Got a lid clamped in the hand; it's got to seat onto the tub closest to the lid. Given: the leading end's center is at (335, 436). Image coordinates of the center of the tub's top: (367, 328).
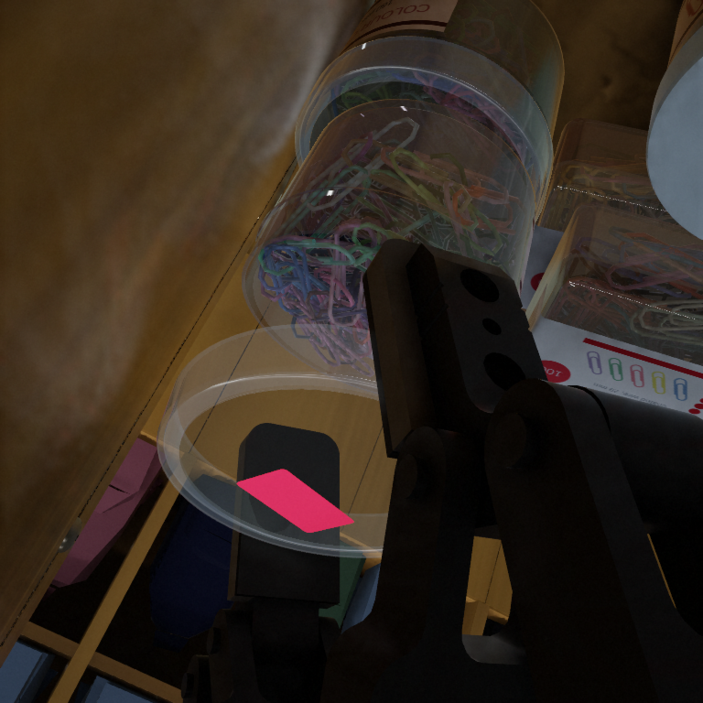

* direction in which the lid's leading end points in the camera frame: [0.11, -0.75, 0.65]
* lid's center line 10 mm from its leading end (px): (328, 484)
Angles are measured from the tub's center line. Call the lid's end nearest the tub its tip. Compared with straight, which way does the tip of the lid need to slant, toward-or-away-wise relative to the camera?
Toward the camera
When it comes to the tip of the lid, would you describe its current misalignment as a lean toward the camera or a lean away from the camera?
Away
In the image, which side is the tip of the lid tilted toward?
Left
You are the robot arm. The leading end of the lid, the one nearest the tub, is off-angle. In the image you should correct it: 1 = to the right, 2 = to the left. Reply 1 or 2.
1
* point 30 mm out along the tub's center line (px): (318, 453)
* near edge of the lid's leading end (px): (370, 329)
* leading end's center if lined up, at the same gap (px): (321, 445)
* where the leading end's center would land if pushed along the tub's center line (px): (381, 314)
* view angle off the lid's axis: 57°
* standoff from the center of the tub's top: 28 mm
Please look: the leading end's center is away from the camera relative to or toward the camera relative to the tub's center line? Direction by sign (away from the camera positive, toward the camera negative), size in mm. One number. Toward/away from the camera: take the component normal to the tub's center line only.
-7
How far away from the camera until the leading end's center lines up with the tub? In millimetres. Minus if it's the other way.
7
